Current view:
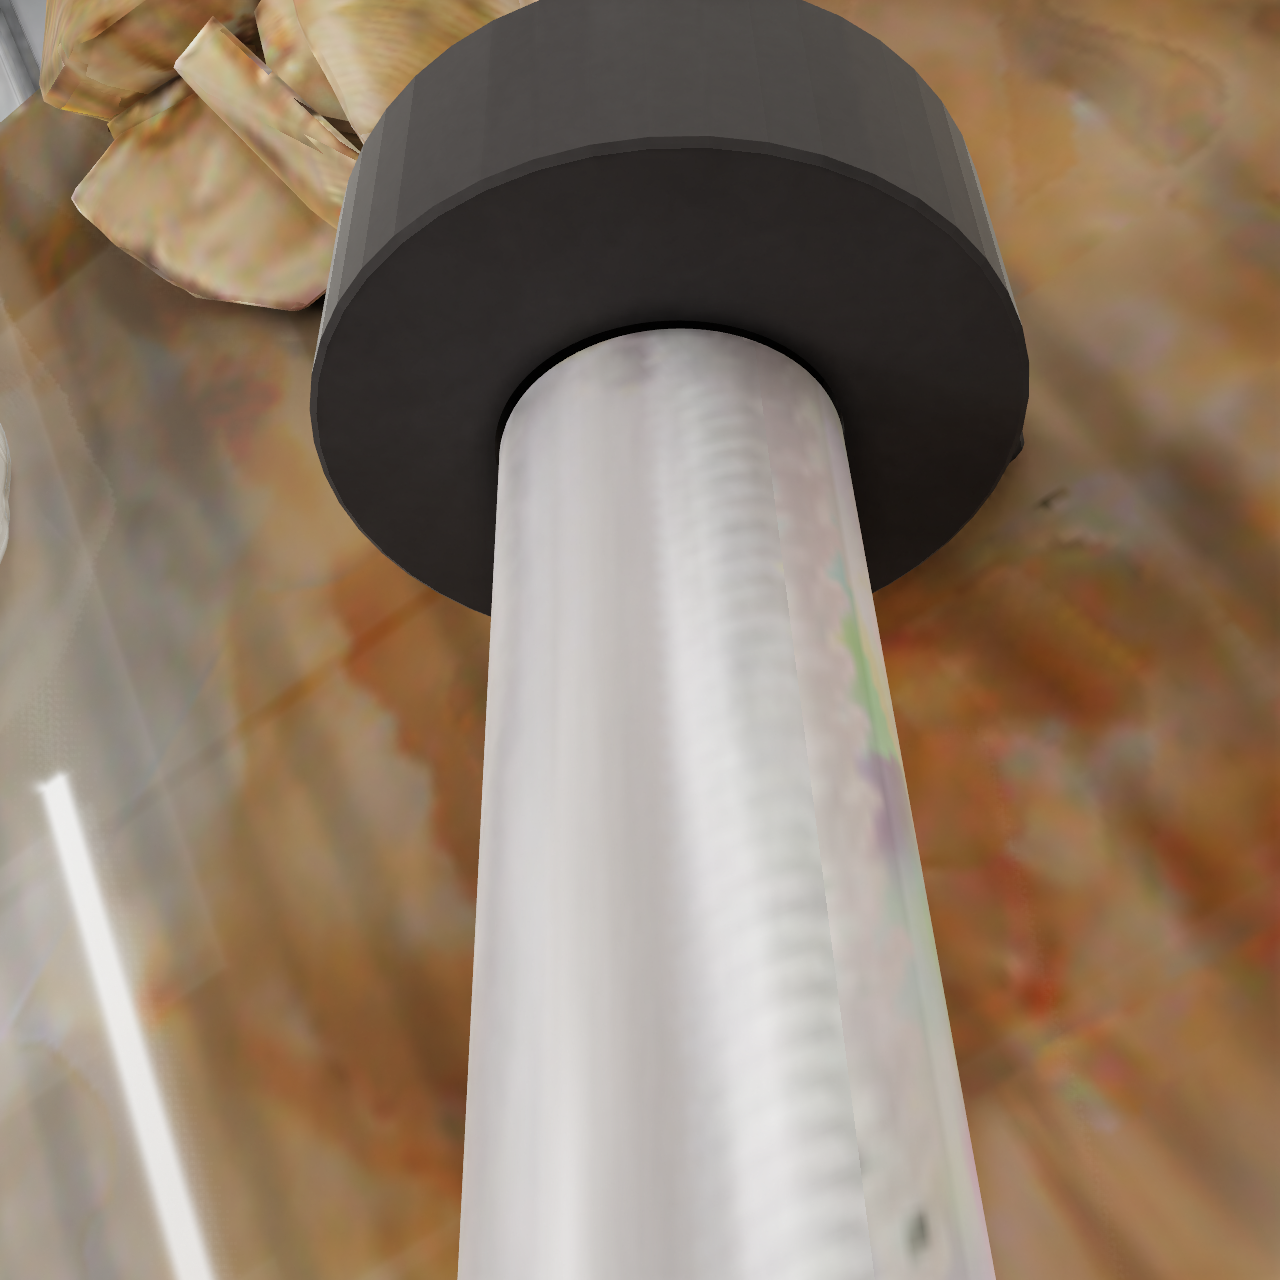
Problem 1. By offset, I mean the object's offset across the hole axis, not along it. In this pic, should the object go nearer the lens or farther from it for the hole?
Farther
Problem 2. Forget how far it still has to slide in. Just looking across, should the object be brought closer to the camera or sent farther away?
farther away
